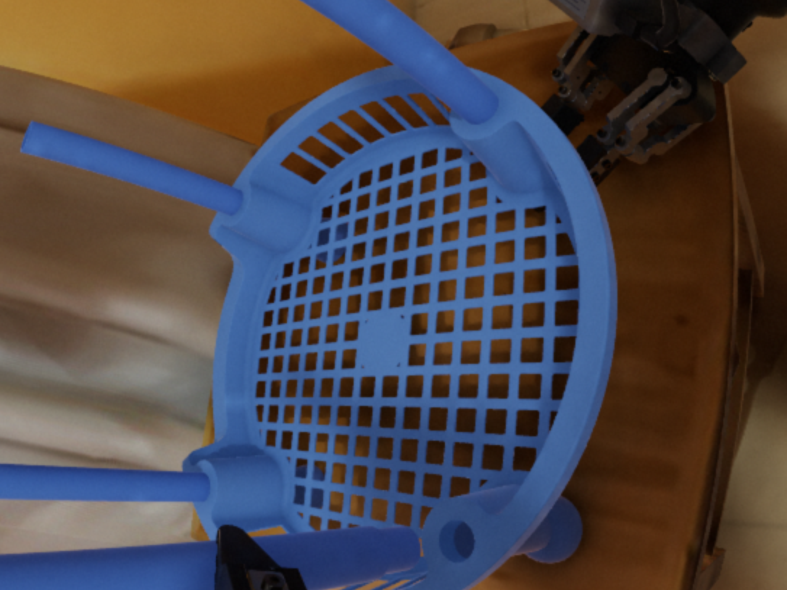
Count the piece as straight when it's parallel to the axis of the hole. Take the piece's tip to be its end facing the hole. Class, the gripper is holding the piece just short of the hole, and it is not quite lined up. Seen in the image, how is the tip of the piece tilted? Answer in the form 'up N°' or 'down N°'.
up 2°

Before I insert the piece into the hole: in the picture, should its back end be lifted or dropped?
Lifted

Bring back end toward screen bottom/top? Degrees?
Toward screen top, 2°

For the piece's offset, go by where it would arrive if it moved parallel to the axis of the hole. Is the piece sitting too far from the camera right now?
Yes

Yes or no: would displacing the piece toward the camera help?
Yes

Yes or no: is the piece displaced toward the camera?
No

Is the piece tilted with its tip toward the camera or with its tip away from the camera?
It's tilted 4° with its tip toward the camera.

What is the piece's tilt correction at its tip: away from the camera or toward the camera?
The tip needs 4° away from the camera.
